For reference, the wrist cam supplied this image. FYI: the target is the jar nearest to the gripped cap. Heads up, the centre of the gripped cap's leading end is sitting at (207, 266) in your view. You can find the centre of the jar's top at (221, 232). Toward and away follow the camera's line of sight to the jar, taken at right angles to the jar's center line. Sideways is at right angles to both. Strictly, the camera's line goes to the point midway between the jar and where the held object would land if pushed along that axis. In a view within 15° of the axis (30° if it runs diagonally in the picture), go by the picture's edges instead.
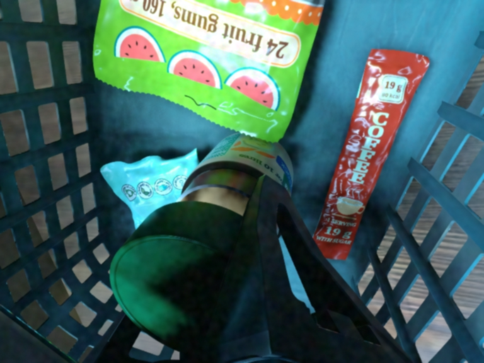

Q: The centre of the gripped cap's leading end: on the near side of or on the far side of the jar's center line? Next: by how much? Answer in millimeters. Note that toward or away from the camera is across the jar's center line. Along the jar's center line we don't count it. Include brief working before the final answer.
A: Leading end at (207, 266), jar at (221, 232)
Gap along the axis ≈ 30.1 mm
Pushed straight on, it lands at (226, 226)
Its miss has a component of 8.0 px to the near side
Scale that way ≈ 1.45 px/mm
Offset = 8.0 / 1.45 = 5.5 mm
Answer: Near side, 5.5 mm
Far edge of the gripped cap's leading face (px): (187, 308)
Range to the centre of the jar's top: 15.5 cm
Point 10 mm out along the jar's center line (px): (215, 244)
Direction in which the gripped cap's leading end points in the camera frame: [0.24, -0.46, 0.86]
